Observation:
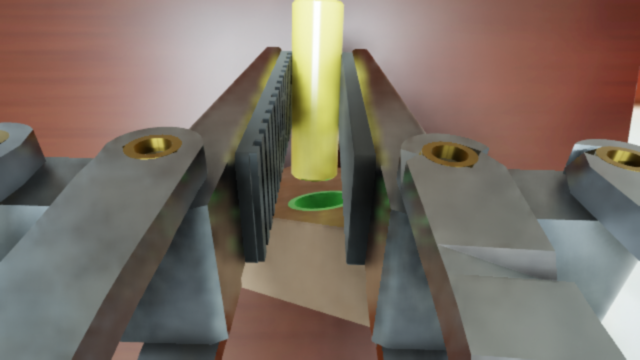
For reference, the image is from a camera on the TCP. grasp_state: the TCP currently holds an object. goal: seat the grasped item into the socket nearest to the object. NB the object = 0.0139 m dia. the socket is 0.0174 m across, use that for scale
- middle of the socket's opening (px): (322, 199)
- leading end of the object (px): (314, 179)
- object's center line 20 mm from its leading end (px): (315, 113)
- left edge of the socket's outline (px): (294, 203)
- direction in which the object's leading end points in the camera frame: [-0.03, 0.95, 0.31]
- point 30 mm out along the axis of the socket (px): (311, 101)
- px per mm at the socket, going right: 3.2
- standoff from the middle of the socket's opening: 6.8 mm
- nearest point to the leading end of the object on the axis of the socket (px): (319, 178)
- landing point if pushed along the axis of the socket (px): (316, 200)
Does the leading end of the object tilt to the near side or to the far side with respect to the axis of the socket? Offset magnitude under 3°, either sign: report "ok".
far side
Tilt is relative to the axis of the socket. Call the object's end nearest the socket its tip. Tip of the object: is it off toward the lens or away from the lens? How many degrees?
Away from the lens, 5°
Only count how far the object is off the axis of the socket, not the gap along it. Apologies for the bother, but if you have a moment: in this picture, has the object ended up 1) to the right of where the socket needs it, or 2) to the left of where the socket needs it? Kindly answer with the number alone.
2
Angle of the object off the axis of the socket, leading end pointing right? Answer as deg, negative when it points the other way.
-8
